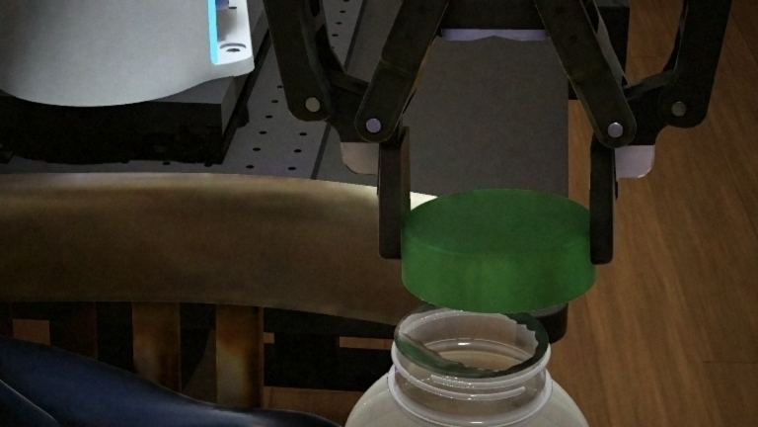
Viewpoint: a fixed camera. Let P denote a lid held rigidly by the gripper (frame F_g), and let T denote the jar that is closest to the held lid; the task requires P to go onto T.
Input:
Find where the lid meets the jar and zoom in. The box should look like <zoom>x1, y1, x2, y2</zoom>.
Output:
<zoom>320, 57, 690, 427</zoom>
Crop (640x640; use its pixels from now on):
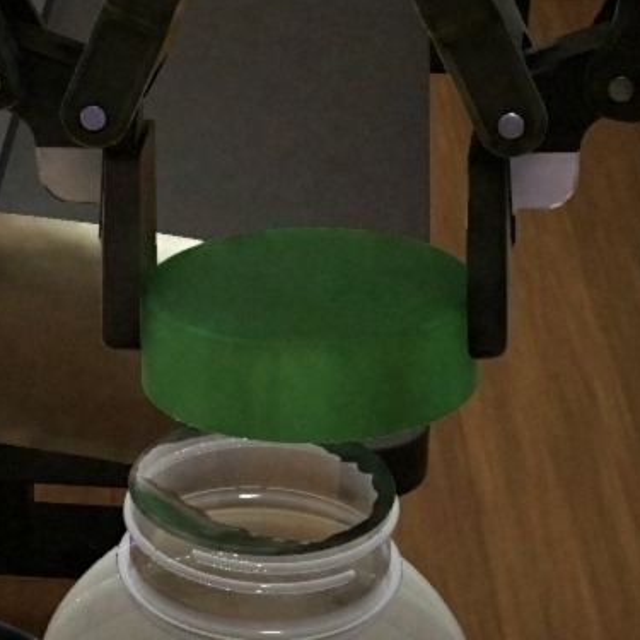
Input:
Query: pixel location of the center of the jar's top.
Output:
(260, 480)
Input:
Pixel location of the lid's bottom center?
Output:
(309, 376)
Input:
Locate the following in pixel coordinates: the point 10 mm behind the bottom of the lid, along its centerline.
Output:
(309, 324)
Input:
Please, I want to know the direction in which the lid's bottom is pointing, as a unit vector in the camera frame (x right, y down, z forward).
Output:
[0.04, 0.94, 0.34]
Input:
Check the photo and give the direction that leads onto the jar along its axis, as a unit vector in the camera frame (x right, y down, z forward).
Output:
[0.00, 0.89, 0.45]
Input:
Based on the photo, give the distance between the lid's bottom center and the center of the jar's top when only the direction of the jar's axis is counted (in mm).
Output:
18.8
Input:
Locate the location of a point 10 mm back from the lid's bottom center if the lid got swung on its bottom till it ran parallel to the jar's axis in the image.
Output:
(311, 327)
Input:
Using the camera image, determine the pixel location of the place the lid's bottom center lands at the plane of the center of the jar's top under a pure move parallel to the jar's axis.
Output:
(306, 467)
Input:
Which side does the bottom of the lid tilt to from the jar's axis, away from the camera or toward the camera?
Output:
toward
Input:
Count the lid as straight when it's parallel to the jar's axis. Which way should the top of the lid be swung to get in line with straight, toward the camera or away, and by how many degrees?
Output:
Toward the camera, 6.5°
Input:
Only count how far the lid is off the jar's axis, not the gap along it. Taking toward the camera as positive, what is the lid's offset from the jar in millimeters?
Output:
-5.4 mm
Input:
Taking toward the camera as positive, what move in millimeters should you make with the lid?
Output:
5.4 mm
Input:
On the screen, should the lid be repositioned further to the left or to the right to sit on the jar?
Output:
It should be repositioned further to the left.
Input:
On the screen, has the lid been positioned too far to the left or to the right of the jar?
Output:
It has been positioned too far to the right.
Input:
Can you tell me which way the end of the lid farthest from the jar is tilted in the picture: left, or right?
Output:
Left
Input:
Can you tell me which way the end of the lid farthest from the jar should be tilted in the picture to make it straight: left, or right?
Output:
Right
